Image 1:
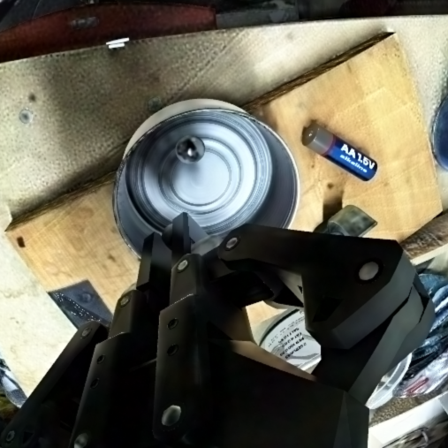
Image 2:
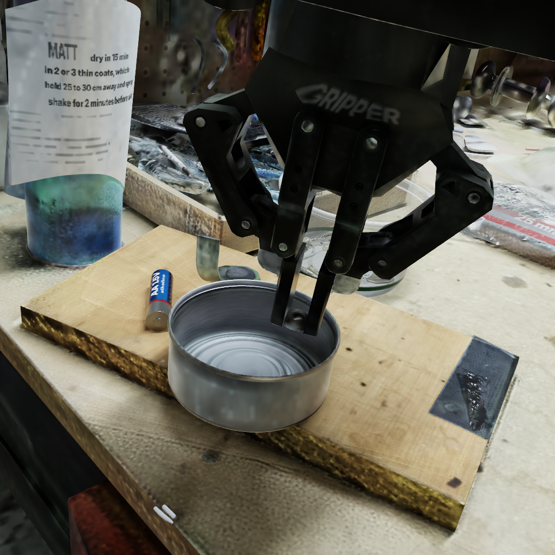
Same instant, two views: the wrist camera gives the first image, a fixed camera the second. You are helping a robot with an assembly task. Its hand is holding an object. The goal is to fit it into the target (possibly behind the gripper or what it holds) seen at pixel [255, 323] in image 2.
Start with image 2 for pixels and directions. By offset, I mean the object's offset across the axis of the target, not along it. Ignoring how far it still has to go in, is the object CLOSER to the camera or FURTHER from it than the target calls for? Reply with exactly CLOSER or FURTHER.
CLOSER
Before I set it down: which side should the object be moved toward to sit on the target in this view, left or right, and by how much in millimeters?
Left, 19.5 millimeters
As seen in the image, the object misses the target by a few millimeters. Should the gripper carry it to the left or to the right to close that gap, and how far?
To the left, 19.5 mm
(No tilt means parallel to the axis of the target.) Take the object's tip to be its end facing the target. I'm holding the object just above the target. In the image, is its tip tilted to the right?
No
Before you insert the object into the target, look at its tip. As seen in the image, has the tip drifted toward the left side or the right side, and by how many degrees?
The left side, 4 degrees
